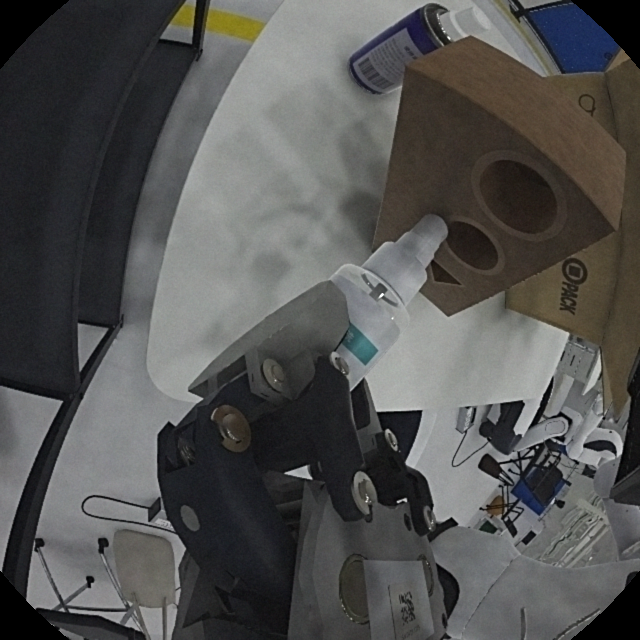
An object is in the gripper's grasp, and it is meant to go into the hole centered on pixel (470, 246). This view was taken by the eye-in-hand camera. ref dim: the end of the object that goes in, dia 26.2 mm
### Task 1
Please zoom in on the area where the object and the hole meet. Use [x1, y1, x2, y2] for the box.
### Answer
[300, 170, 540, 410]
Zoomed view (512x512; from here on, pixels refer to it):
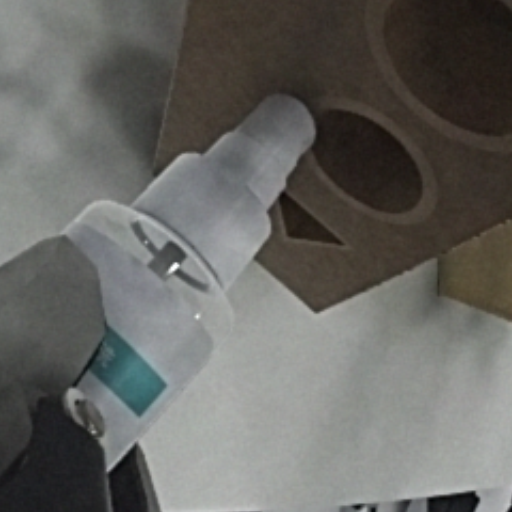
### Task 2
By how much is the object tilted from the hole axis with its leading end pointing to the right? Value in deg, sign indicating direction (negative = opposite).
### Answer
1
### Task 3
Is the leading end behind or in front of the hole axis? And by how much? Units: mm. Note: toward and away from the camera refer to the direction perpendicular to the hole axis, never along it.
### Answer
0.4 mm behind
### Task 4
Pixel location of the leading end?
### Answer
(292, 116)
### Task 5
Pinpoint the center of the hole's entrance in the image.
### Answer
(363, 163)
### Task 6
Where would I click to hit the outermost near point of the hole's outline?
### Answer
(391, 134)
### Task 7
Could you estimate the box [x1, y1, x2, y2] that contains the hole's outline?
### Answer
[307, 109, 422, 213]
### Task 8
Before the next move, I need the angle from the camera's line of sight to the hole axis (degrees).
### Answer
56
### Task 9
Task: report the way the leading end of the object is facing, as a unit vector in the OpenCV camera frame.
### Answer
[0.68, -0.74, 0.05]
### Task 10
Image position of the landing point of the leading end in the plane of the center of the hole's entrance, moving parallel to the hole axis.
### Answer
(297, 110)
